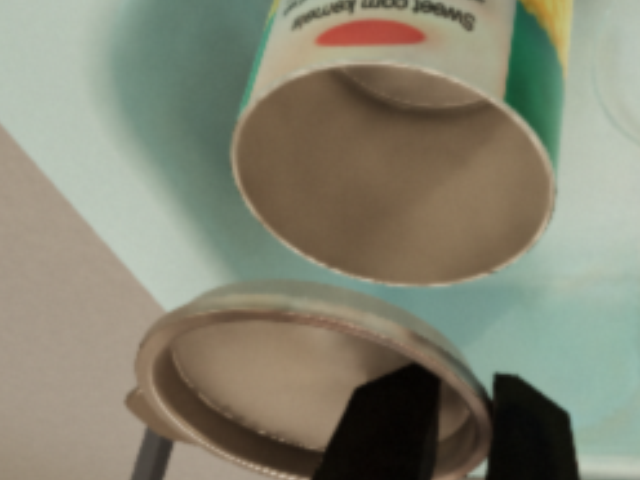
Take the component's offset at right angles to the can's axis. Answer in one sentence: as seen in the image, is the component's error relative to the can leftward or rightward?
Its error is leftward.
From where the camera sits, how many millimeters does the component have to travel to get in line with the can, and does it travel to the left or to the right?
5.1 mm, to the right
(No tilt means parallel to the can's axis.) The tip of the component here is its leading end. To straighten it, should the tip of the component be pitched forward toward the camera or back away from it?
The tip should be pitched forward toward the camera.
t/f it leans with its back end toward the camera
true
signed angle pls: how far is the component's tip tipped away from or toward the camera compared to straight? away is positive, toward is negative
+3°
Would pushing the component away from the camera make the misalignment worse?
Yes
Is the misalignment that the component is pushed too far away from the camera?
Yes
